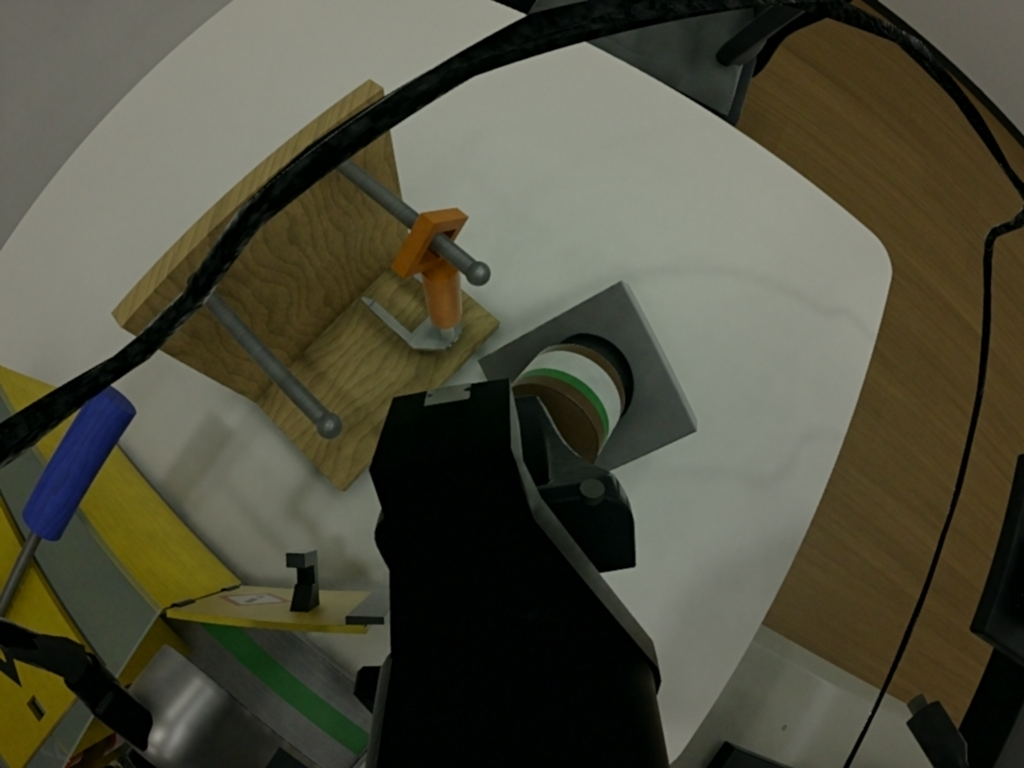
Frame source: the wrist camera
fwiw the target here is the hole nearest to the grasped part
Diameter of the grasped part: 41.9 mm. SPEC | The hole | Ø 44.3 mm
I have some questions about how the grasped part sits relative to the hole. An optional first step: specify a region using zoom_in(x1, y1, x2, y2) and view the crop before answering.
zoom_in(480, 300, 690, 510)
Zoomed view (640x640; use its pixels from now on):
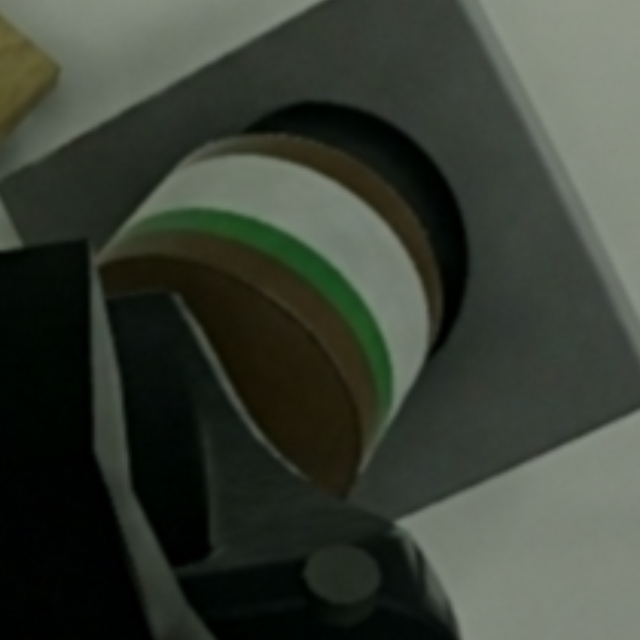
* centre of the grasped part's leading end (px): (298, 265)
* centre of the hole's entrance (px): (312, 258)
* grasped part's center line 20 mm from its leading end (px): (238, 349)
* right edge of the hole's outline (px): (468, 265)
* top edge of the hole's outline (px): (314, 100)
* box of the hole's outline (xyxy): [163, 100, 468, 411]
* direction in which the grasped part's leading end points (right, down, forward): [0.46, -0.52, 0.72]
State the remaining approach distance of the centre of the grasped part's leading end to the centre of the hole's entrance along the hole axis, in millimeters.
Hard to tell when looking along the axis: about 3 to 27 mm. A look from the side would settle it.
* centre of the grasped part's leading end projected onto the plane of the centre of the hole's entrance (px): (315, 256)
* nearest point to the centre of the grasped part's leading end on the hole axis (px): (295, 267)
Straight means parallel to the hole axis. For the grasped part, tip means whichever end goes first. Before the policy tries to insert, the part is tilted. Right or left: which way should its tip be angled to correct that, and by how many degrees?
Left, 10 degrees
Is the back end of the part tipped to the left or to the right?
left
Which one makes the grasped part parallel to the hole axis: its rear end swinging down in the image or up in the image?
up
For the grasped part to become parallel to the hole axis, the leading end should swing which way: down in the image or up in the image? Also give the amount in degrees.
down, 25 degrees
